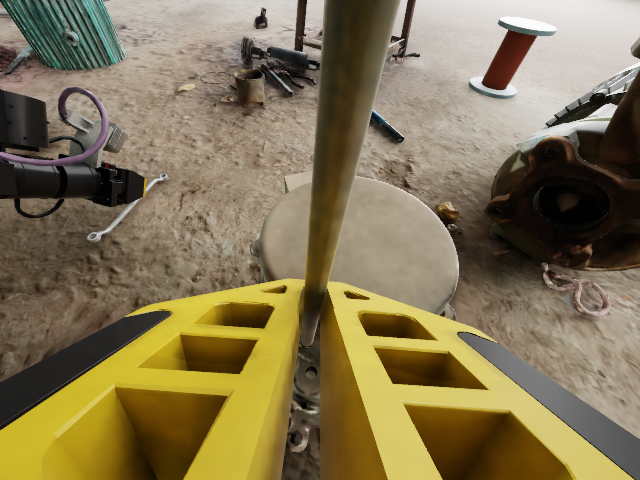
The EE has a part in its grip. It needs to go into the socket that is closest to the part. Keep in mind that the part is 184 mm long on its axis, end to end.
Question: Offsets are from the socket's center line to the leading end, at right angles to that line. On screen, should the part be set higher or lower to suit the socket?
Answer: lower

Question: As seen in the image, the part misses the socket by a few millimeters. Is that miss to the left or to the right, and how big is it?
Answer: To the left, 3.4 mm

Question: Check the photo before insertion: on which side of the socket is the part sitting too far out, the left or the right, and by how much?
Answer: The left, 3.4 mm

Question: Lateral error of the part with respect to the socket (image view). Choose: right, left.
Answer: Left

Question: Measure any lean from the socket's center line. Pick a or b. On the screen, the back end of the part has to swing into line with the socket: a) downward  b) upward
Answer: b

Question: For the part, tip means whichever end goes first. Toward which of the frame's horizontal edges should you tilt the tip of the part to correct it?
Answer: Toward the bottom edge
